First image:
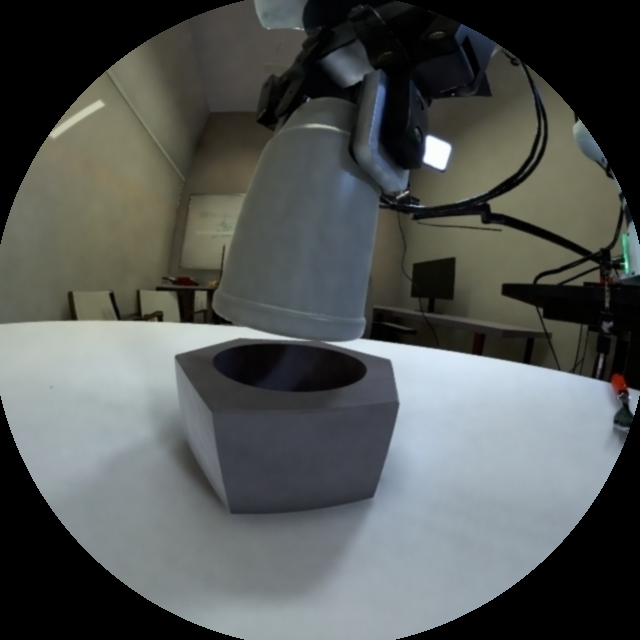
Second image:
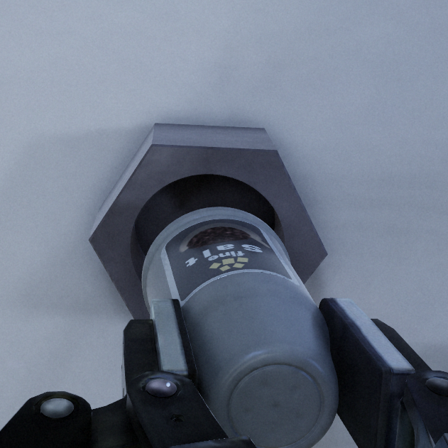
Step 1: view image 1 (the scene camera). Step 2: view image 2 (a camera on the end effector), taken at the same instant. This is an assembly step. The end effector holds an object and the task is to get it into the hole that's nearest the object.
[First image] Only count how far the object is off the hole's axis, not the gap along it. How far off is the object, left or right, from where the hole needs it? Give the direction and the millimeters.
1.5 mm left

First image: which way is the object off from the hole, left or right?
left

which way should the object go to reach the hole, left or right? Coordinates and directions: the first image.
right

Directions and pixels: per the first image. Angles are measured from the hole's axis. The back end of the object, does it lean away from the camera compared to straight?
No

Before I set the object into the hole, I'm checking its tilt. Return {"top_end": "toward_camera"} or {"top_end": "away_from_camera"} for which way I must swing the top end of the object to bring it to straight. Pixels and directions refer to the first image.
{"top_end": "away_from_camera"}

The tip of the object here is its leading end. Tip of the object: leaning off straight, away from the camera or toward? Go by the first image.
Away

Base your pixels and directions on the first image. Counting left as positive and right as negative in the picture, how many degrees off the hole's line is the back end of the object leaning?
-7°

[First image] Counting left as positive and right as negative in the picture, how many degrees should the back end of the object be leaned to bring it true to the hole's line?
7°

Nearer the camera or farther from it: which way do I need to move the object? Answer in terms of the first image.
Farther from it.

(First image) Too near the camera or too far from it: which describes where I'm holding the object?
Too near the camera.
